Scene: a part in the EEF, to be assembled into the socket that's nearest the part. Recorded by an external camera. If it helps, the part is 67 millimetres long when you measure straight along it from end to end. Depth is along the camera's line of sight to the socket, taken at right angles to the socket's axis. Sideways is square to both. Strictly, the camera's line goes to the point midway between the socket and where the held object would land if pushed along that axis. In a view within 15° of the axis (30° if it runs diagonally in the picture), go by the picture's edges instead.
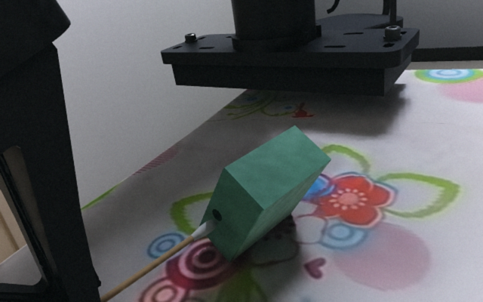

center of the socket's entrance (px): (217, 215)
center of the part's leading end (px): (216, 221)
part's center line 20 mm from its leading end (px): (174, 250)
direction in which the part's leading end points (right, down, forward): [0.68, -0.39, 0.62]
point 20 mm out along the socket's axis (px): (174, 244)
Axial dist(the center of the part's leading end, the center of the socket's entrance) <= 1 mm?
yes
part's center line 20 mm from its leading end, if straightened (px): (174, 251)
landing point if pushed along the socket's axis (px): (217, 220)
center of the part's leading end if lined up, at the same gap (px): (215, 216)
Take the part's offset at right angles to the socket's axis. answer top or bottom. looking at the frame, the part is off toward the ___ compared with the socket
bottom
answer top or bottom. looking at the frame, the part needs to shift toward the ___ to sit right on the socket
top
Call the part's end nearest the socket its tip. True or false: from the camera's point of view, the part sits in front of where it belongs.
False
